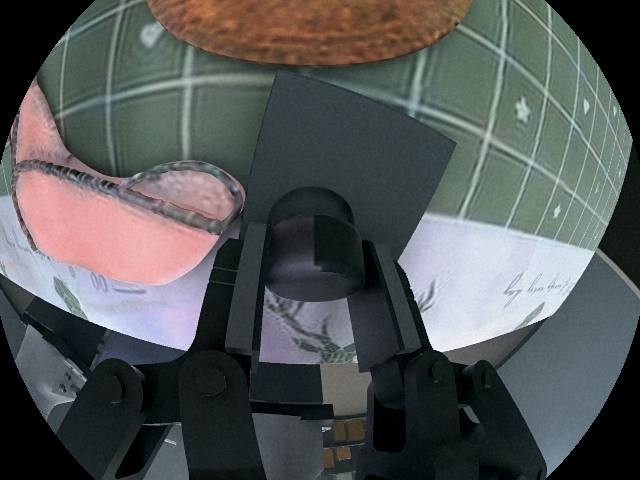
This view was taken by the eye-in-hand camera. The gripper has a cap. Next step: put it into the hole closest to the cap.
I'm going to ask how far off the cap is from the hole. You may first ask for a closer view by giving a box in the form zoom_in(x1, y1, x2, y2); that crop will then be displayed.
zoom_in(210, 150, 380, 320)
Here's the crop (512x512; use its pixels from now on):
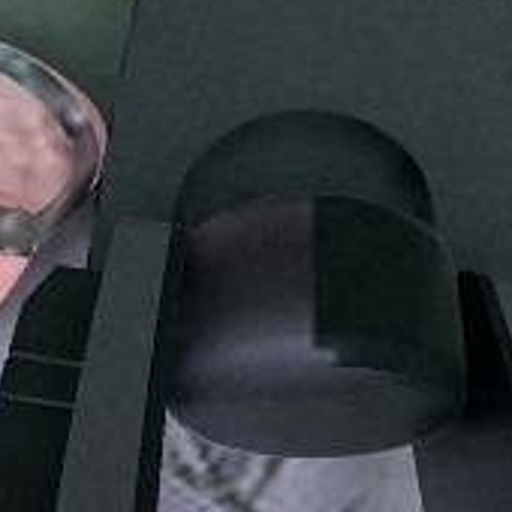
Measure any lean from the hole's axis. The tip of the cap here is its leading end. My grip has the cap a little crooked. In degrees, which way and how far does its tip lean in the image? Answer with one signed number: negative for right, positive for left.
-4.6°
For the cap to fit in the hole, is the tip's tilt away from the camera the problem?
No
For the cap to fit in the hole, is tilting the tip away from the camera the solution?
Yes
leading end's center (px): [314, 268]
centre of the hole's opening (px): [304, 236]
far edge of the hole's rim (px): [314, 341]
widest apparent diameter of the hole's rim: 265 px
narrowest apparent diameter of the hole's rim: 232 px
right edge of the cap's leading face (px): [449, 264]
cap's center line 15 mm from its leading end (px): [315, 398]
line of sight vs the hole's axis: 29.4°
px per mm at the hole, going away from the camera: 7.5
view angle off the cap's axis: 58.2°
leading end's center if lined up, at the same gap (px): [306, 266]
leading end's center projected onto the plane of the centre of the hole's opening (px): [310, 238]
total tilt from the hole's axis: 26.3°
